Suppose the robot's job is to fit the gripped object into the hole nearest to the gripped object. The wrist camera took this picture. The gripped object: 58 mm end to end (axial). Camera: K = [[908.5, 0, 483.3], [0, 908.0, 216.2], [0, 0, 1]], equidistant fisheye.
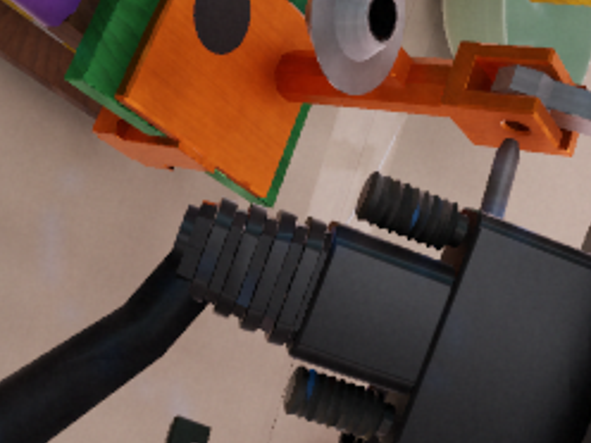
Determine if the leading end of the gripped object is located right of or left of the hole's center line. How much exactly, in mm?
Left, 0.2 mm
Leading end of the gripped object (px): [511, 141]
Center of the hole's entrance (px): [516, 127]
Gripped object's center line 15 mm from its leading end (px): [496, 195]
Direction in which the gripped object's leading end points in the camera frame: [0.25, -0.88, 0.40]
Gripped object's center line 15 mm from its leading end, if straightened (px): [493, 197]
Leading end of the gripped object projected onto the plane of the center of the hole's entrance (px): [515, 127]
